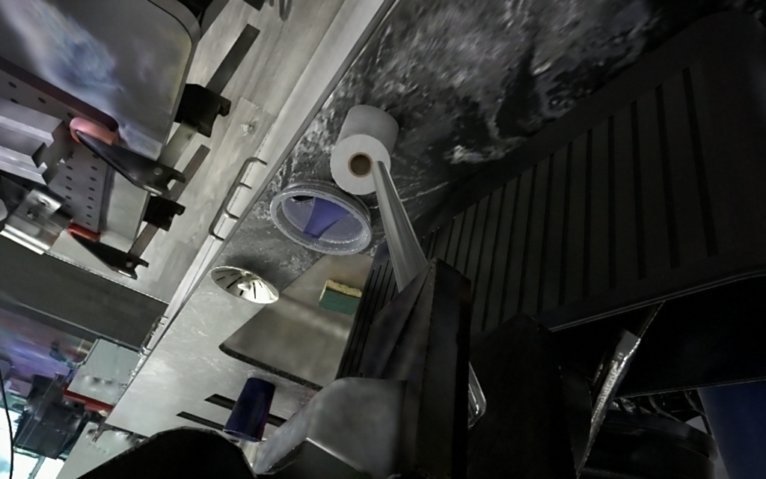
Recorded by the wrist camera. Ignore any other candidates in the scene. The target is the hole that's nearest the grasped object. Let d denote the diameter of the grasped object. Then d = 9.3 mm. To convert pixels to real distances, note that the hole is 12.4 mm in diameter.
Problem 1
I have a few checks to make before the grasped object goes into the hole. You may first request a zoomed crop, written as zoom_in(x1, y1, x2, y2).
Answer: zoom_in(310, 120, 410, 220)
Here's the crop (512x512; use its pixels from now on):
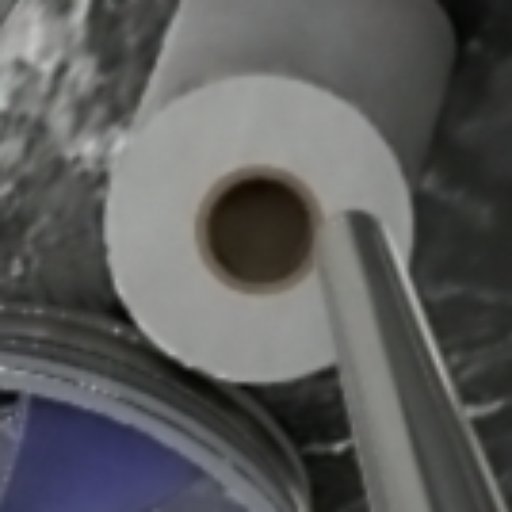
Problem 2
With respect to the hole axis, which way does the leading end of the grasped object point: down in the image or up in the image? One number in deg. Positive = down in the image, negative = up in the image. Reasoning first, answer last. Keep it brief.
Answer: Leading end at [353, 250]
50 mm back along its center line: [382, 341]
If it were straight, that would be at [383, 324]
The difference has a component of 16.6 px down in the image
At about 10.53 px/mm, that's 16.6 / 10.53 = 1.6 mm
Its tail end leans asin(1.6 / 50) = 2° that way, so its leading end points up in the image
Answer: -2
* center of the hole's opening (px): [260, 230]
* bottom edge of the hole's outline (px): [260, 284]
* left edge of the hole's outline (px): [206, 231]
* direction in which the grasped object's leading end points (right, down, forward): [-0.06, -0.31, 0.95]
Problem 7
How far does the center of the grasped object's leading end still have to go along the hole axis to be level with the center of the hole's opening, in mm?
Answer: Can't tell exactly when looking along the axis: roughly 0 to 27 mm. A look from the side would help.
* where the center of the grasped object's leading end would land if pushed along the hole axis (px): [348, 239]
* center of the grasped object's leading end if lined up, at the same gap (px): [262, 241]
